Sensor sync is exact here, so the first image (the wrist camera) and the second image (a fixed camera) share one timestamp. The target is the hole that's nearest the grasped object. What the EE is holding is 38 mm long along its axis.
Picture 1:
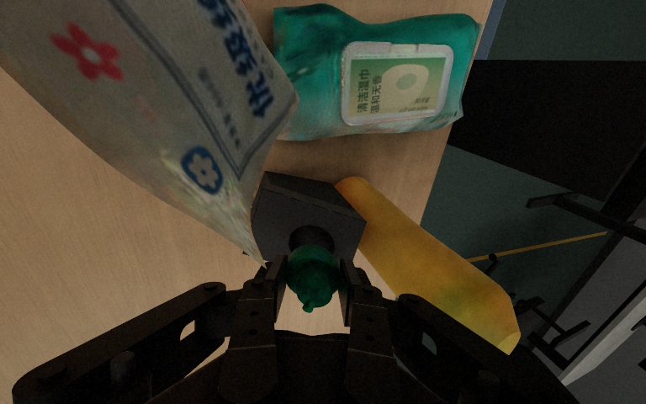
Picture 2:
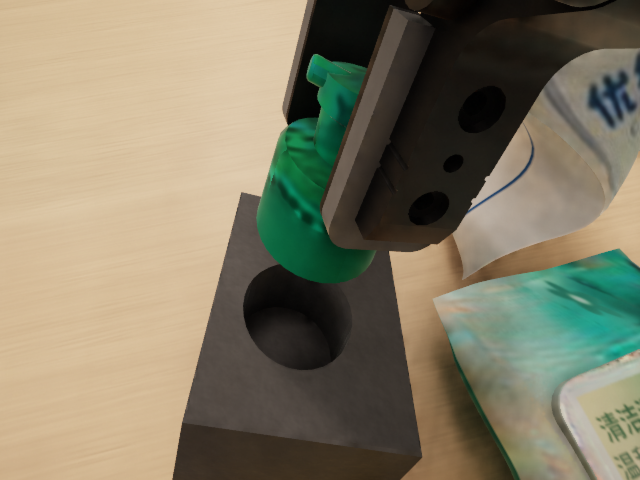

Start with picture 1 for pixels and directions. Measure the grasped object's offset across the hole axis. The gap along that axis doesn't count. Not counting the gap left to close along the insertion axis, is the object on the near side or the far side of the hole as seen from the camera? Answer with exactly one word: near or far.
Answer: far
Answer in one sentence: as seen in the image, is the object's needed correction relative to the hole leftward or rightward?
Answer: Its needed correction is leftward.
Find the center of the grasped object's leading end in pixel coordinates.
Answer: (313, 265)
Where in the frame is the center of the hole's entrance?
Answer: (311, 244)
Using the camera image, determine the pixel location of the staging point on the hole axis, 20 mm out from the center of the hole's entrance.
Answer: (312, 253)
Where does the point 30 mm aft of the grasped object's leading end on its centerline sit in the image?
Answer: (314, 287)
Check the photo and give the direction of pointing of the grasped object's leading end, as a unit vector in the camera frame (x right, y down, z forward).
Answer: [-0.05, -0.15, 0.99]
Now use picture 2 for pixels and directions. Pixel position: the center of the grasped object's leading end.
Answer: (317, 228)
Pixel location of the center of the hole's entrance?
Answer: (299, 311)
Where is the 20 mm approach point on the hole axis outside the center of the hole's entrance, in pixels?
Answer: (318, 261)
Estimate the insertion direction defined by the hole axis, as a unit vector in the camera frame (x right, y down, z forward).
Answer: [-0.28, 0.73, 0.62]
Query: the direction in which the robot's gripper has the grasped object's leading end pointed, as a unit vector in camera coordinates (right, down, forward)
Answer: [-0.27, 0.73, 0.62]
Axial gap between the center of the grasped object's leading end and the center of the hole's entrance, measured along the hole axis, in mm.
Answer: 32.1 mm
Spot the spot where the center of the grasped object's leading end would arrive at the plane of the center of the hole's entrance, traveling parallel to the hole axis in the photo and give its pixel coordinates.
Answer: (286, 314)
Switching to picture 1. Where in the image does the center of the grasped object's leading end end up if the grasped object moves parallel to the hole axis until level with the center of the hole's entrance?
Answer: (313, 249)
